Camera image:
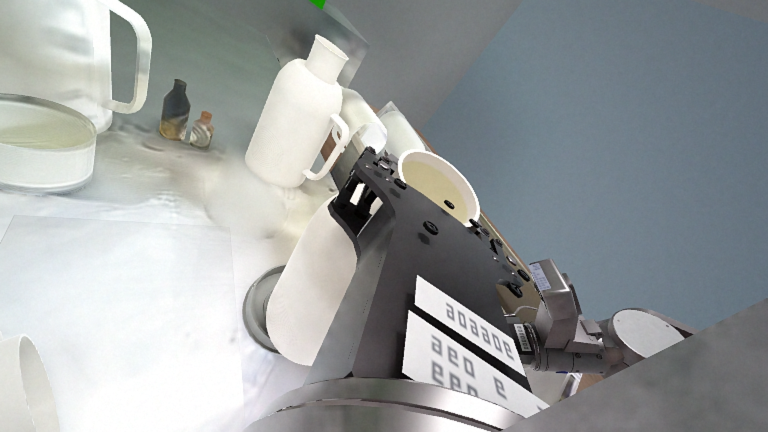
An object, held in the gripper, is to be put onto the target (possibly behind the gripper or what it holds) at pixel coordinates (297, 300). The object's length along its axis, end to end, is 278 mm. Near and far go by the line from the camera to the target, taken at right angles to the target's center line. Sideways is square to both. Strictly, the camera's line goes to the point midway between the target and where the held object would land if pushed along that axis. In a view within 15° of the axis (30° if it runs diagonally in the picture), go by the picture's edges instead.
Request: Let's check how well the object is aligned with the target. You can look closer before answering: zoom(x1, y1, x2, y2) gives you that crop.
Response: zoom(230, 112, 550, 432)
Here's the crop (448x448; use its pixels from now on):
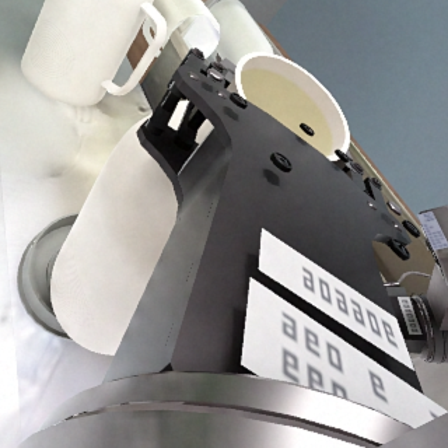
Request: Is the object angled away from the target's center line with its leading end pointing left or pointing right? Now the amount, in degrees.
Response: Right, 1°
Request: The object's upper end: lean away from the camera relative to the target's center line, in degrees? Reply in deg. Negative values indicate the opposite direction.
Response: -13
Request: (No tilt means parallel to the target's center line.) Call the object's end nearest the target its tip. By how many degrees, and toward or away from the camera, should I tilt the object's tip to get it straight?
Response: 13 degrees, toward the camera.
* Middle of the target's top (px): (94, 263)
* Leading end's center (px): (122, 279)
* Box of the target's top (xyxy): [27, 211, 148, 327]
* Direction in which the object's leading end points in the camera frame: [-0.46, 0.55, 0.69]
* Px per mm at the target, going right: 1.0
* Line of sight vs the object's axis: 21°
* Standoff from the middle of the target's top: 16.2 mm
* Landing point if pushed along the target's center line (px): (115, 286)
